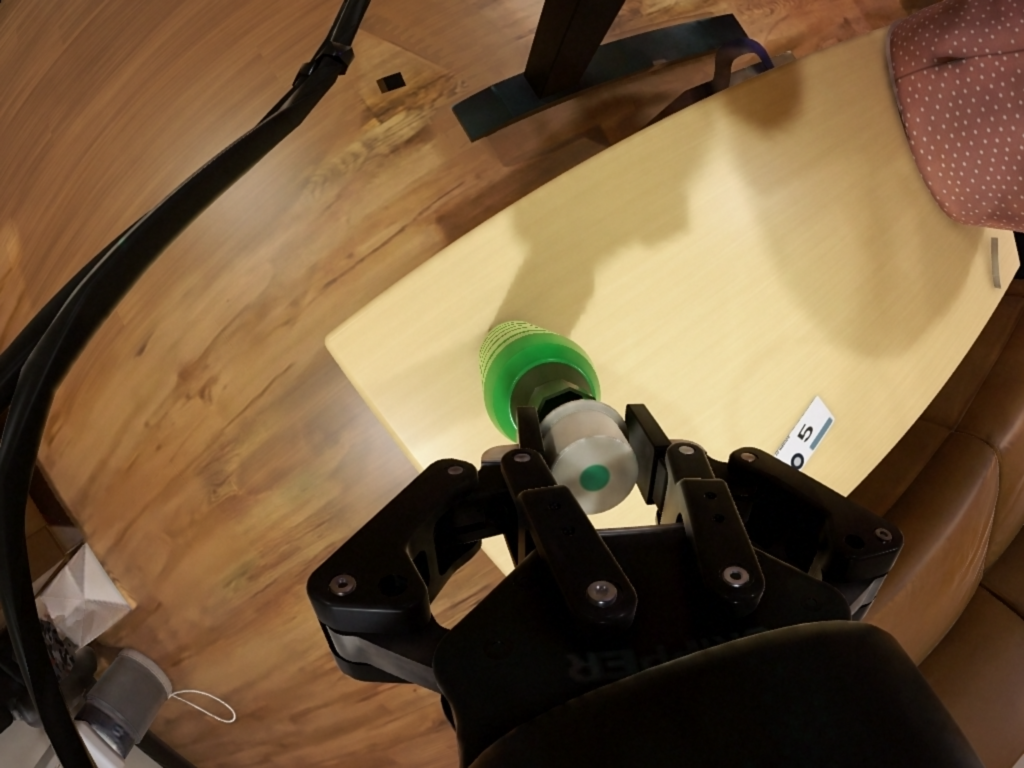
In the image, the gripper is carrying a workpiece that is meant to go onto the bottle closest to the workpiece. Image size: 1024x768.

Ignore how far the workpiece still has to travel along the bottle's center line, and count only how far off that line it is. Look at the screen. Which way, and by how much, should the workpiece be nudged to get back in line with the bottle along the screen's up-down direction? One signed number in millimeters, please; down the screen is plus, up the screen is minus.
-4.1 mm
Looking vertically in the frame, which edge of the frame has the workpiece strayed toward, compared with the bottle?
The bottom edge
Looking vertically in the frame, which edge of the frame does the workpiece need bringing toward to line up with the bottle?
The top edge
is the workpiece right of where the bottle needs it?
yes
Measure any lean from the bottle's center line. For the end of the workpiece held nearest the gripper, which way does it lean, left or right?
left
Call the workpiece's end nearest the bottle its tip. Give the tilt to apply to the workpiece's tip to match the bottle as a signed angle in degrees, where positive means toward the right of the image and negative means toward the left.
-2°
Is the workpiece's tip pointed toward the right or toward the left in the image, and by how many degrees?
Toward the right, 2°
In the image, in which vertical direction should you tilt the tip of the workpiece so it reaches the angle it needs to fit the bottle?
Down
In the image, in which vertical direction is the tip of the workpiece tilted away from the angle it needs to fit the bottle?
Up
